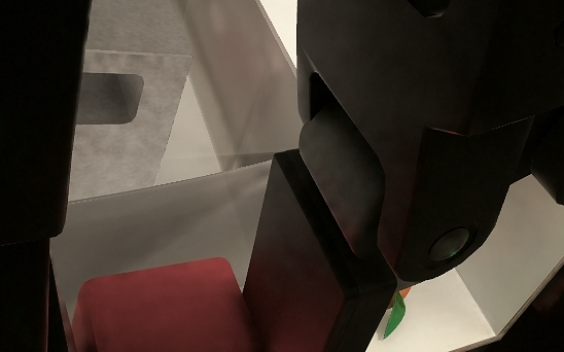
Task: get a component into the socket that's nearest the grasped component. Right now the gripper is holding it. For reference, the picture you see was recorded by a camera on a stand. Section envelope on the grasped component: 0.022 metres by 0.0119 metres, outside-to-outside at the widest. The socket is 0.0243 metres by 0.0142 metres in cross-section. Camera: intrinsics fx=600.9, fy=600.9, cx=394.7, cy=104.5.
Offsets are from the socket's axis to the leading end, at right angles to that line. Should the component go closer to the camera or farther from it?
Farther
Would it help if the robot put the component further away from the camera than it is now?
Yes
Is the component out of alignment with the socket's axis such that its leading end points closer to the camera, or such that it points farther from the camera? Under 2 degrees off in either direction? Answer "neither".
neither
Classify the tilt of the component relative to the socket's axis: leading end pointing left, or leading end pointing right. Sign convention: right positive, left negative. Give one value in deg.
-1
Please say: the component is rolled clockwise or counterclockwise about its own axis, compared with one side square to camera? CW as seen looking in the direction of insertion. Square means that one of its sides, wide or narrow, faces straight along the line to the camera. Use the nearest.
clockwise
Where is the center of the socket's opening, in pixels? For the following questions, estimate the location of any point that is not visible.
[78, 99]
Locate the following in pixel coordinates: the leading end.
[151, 285]
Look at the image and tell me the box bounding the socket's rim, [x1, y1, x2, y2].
[5, 69, 146, 125]
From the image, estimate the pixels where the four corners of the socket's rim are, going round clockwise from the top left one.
[11, 69], [146, 74], [133, 123], [5, 125]
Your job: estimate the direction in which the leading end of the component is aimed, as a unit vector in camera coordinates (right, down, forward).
[-0.48, -0.64, 0.59]
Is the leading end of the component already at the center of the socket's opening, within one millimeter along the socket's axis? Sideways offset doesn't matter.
no
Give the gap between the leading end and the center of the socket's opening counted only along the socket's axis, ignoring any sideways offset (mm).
51
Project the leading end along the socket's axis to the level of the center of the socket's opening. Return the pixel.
[95, 76]
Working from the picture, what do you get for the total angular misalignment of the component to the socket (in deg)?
1
